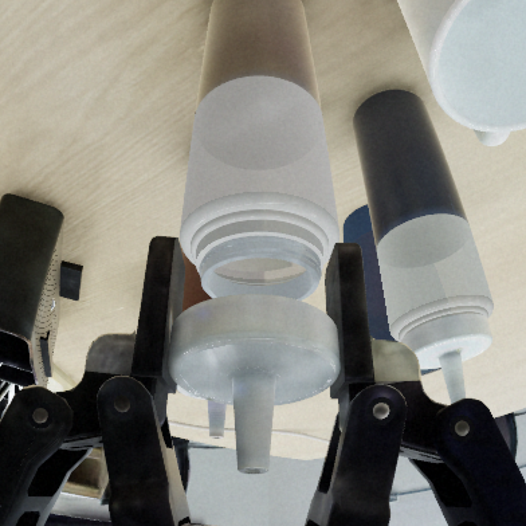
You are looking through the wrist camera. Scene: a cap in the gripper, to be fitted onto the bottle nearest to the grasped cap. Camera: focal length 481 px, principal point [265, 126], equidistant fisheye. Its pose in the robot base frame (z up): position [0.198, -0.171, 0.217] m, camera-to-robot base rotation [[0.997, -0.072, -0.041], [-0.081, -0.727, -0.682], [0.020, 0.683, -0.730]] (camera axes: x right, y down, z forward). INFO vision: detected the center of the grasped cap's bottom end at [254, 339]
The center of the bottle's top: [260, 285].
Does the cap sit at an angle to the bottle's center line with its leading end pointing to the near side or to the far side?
far side

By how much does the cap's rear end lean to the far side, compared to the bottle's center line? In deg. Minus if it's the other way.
-8

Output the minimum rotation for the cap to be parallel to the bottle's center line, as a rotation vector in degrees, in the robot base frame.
[8, 0, 0]
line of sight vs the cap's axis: 61°
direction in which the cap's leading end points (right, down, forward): [-0.01, -0.58, 0.82]
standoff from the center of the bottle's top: 21.6 mm

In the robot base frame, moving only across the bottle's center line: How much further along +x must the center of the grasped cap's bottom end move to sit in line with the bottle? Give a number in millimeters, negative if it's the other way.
0.6
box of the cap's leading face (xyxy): [171, 293, 337, 373]

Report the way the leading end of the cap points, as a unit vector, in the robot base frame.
[0.00, -0.14, -0.99]

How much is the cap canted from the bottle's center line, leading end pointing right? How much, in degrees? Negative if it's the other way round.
1
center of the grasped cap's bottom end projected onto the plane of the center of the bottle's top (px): [253, 263]

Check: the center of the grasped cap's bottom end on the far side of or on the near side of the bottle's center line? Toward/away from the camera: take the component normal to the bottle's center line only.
near side
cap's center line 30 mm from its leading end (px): [253, 456]
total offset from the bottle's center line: 12.3 mm
